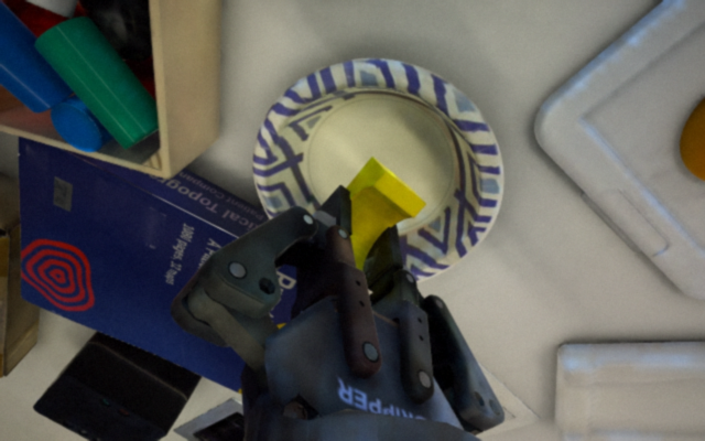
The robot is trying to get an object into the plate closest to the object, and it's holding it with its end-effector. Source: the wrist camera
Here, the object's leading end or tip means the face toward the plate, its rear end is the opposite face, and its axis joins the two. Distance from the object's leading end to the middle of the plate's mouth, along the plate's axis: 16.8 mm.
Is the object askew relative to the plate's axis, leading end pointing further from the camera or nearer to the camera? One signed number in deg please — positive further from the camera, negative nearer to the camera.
14.6
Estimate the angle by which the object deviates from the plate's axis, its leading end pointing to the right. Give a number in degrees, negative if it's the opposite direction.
-16.8
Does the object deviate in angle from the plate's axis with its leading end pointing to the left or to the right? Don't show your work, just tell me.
left
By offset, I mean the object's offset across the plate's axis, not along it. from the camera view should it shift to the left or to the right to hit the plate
to the right
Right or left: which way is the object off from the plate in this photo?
It's off to the left.
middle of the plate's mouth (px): x=370, y=195
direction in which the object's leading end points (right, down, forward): [-0.17, -0.39, 0.90]
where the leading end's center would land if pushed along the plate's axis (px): x=361, y=197
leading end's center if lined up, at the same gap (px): x=366, y=210
